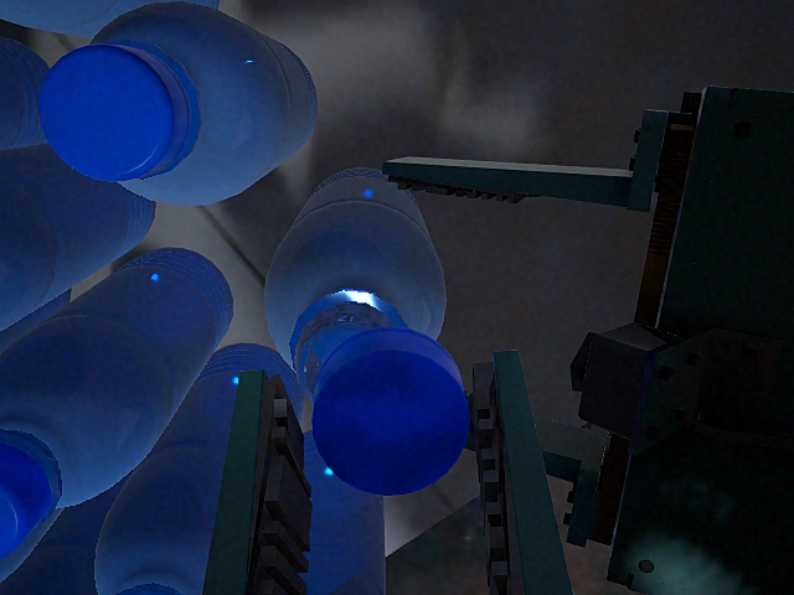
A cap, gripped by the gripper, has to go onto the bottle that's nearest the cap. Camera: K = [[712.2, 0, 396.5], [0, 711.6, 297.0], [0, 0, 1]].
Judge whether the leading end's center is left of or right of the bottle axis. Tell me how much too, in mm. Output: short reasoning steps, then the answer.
Leading end at [388, 397], bottle at [349, 372]
Gap along the axis ≈ 28.5 mm
Pushed straight on, it lands at [386, 347]
Its miss has a component of 36.8 px right
Scale that way ≈ 4.27 px/mm
Offset = 36.8 / 4.27 = 8.6 mm
So: 8.6 mm right

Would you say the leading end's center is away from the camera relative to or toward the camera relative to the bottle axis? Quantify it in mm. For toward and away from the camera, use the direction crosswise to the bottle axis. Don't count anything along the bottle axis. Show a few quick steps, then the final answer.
Leading end at [388, 397], bottle at [349, 372]
Gap along the axis ≈ 28.5 mm
Pushed straight on, it lands at [386, 347]
Its miss has a component of 25.9 px toward the camera
Scale that way ≈ 4.0 px/mm
Offset = 25.9 / 4.0 = 6.5 mm
So: 6.5 mm toward

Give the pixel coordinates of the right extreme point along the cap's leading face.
[463, 398]

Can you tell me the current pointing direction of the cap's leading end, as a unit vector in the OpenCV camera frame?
[-0.04, -0.28, 0.96]

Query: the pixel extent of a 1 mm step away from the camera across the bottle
4.0

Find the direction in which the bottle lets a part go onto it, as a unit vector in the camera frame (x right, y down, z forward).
[-0.03, -0.27, 0.96]
